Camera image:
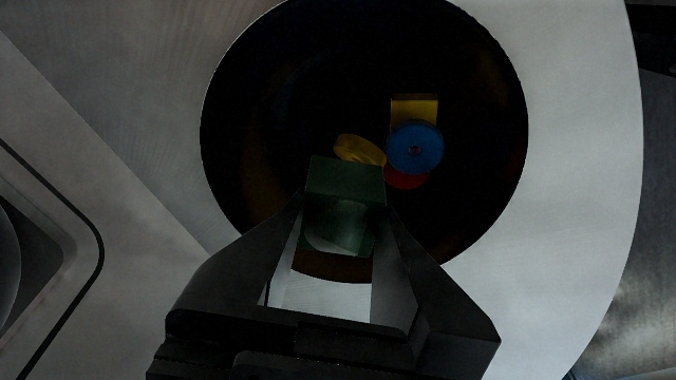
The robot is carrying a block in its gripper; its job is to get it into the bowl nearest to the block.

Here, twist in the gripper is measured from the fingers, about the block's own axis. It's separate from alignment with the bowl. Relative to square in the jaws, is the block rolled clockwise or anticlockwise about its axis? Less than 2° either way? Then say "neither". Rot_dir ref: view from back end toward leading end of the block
neither

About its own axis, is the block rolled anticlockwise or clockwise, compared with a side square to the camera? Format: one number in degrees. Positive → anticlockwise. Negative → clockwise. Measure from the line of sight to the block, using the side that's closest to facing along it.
-7

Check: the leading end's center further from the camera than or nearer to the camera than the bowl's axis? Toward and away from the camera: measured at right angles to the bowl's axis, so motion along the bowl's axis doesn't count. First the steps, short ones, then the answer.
Leading end at [341, 188], bowl at [360, 168]
Gap along the axis ≈ 3.7 mm
Pushed straight in, it lands at [341, 185]
Its miss has a component of 16.8 px further from the camera
Scale that way ≈ 1.62 px/mm
Offset = 16.8 / 1.62 = 10.4 mm
Answer: Further

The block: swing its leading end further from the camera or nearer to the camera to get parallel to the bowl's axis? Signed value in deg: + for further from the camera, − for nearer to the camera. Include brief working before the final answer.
If it were straight, the block would be seen about 30° from end-on
It's seen about 38° from end-on
Its back end leans 38 - 30 = 8° further from the camera, so its leading end points nearer to the camera
Answer: +8
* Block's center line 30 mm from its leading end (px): [339, 227]
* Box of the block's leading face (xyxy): [304, 153, 383, 218]
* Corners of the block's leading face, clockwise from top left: [311, 153], [383, 165], [367, 218], [304, 209]
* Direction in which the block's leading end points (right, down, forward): [0.04, -0.61, 0.79]
